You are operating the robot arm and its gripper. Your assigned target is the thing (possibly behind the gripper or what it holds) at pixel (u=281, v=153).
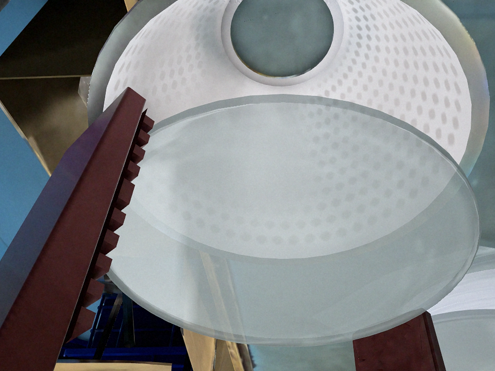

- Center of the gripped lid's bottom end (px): [278, 250]
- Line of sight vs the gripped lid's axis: 53 deg
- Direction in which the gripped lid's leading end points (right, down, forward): [0.06, -0.71, 0.70]
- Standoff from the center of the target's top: 5.3 mm
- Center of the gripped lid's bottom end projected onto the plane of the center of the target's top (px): [278, 232]
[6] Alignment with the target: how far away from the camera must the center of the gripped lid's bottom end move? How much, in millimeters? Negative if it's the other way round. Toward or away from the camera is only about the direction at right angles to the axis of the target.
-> -24.8
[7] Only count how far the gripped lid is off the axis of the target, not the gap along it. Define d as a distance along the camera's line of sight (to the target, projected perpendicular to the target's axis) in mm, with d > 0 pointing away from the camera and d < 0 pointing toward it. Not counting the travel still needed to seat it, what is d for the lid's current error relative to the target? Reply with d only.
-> 24.8
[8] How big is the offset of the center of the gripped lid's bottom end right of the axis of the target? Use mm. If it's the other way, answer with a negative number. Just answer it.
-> -0.5
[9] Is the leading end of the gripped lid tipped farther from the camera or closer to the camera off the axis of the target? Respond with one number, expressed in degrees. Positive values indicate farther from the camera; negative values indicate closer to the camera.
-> 0
